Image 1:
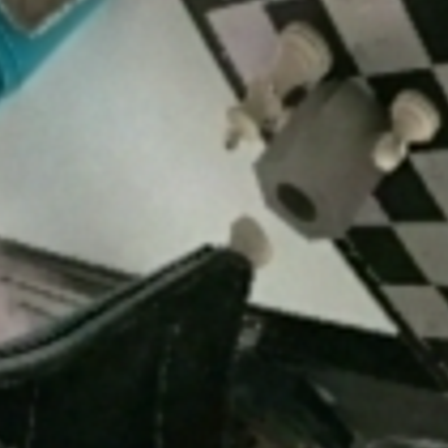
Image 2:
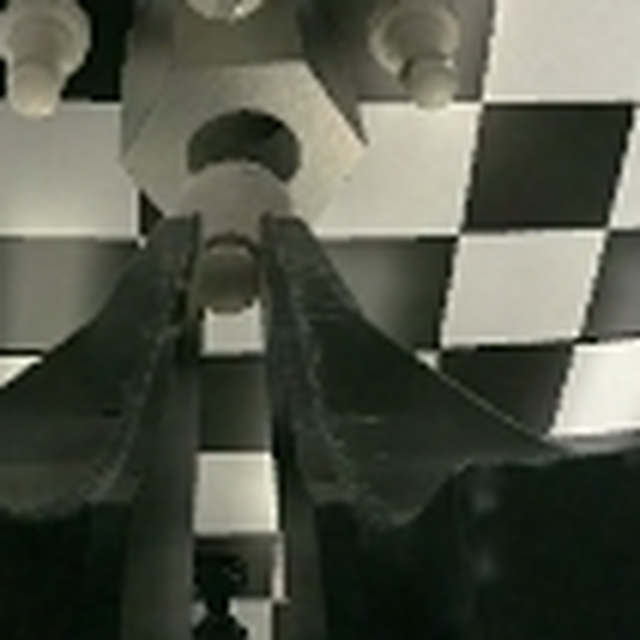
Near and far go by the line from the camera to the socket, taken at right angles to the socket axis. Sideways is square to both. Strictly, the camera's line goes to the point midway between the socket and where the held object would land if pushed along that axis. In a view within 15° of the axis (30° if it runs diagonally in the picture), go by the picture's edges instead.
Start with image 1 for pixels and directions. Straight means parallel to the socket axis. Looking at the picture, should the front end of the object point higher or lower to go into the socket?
higher
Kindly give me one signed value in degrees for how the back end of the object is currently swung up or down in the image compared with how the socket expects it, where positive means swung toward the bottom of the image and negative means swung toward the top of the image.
-17°
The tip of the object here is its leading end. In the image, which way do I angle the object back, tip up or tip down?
Tip up
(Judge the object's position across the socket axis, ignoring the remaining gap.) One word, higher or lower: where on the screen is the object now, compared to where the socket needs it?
higher
